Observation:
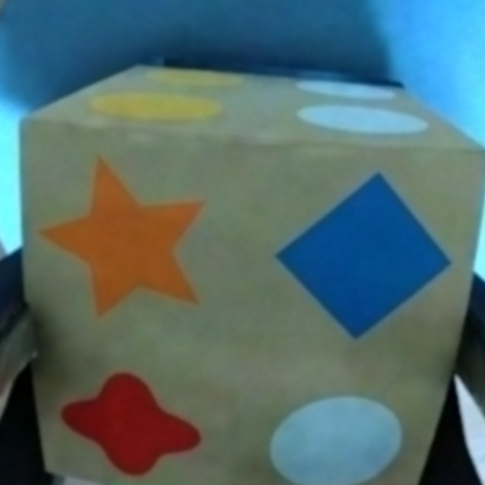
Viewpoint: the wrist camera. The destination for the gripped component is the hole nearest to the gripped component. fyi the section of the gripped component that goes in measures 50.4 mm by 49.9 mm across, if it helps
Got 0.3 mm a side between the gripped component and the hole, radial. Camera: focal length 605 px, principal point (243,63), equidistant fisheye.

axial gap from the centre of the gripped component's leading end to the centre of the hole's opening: 7 mm
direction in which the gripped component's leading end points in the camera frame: [0.05, -0.11, 0.99]
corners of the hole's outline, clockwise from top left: (135,51), (409,81), (360,297), (131,273)
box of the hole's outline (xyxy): [131, 51, 409, 297]
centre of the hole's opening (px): (258,189)
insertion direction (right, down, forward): [0.06, -0.31, 0.95]
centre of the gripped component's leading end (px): (256,205)

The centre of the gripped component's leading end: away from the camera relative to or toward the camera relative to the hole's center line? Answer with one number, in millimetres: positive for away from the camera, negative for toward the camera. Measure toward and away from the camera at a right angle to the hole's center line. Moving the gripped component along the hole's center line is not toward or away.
-1

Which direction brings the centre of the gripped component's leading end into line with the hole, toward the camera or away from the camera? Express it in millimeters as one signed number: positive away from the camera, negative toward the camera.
1

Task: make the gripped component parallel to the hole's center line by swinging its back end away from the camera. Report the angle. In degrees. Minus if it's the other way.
12

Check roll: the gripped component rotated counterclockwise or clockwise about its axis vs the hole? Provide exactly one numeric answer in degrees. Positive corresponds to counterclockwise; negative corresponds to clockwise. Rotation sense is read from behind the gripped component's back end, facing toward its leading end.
1
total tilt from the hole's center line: 12°
